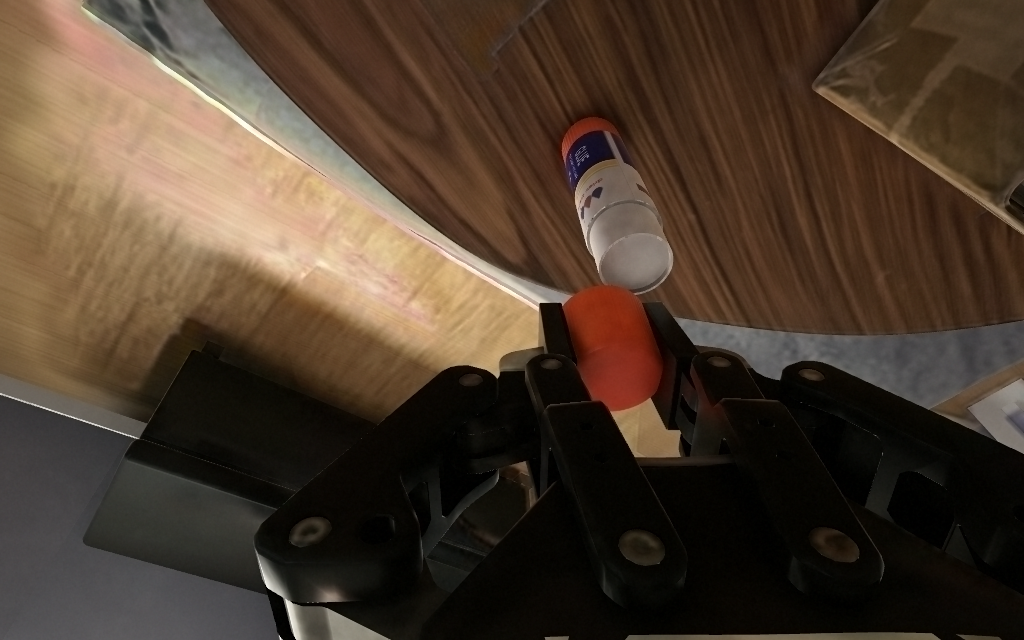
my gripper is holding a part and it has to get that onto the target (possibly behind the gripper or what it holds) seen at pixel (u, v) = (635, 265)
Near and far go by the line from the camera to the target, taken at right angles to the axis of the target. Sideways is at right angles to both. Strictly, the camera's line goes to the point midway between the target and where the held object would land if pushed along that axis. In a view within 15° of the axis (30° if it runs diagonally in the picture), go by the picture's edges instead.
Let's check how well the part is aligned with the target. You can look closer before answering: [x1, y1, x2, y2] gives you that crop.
[430, 140, 730, 440]
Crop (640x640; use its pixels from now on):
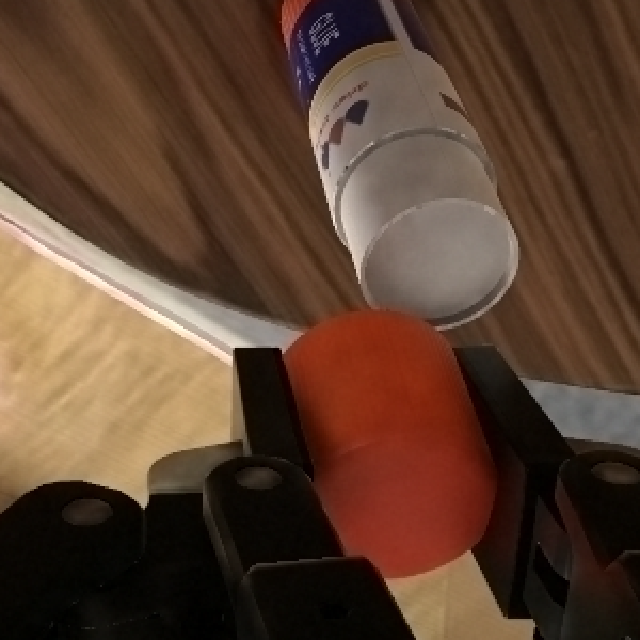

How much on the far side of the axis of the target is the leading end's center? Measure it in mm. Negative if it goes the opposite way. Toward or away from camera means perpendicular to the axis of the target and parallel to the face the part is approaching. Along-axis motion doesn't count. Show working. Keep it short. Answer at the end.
Leading end at [362, 385], target at [439, 267]
Gap along the axis ≈ 17.0 mm
Pushed straight on, it lands at [345, 315]
Its miss has a component of 17.1 px away from the camera
Scale that way ≈ 5.28 px/mm
Offset = 17.1 / 5.28 = 3.2 mm
So: 3.2

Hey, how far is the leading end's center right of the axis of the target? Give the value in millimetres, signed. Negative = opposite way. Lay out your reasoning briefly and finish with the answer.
Leading end at [362, 385], target at [439, 267]
Gap along the axis ≈ 17.0 mm
Pushed straight on, it lands at [345, 315]
Its miss has a component of 104.0 px left
Scale that way ≈ 6.73 px/mm
Offset = 104.0 / 6.73 = 15.5 mm
So: -15.5

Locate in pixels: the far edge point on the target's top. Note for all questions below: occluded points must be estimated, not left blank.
[455, 327]

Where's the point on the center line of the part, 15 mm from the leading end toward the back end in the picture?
[382, 456]

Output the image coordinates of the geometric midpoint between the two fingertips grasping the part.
[359, 407]

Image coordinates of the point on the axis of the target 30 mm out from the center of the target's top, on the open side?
[488, 396]

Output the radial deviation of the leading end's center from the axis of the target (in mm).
15.8
